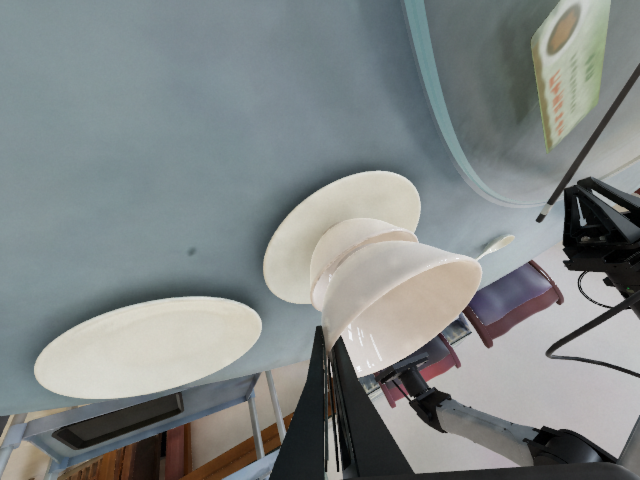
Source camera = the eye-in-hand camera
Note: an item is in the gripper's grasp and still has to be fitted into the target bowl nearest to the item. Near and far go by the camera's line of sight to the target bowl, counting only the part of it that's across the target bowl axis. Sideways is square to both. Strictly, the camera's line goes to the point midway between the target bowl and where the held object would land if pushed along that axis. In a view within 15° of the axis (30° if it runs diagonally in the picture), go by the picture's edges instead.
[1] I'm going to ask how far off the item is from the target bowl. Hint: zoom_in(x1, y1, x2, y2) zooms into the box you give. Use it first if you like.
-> zoom_in(190, 60, 500, 370)
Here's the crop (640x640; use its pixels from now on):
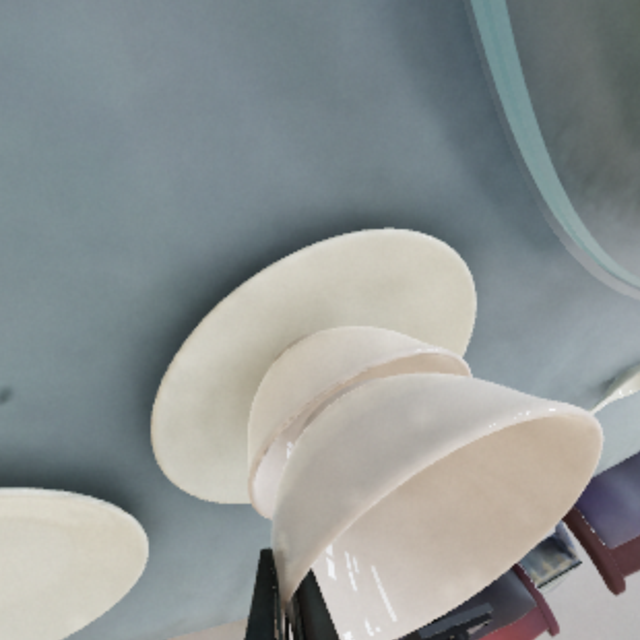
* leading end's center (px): [352, 430]
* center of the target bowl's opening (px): [365, 448]
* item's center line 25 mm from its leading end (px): [389, 479]
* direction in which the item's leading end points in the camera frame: [-0.38, -0.57, 0.73]
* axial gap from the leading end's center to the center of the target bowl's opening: 5.0 mm
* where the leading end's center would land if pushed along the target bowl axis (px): [346, 421]
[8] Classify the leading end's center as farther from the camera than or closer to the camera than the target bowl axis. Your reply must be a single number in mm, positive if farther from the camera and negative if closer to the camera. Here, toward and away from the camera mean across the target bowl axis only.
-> -29.2
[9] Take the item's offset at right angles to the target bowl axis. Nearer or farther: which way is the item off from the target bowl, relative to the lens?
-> Nearer
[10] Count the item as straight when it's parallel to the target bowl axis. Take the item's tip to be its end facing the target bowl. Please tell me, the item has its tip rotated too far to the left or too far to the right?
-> Too far to the left.
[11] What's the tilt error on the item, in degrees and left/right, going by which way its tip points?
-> 2° left
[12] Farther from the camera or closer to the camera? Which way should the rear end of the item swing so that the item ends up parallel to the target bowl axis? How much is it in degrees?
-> 6 degrees farther
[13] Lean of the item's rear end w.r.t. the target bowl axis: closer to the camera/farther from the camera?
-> closer
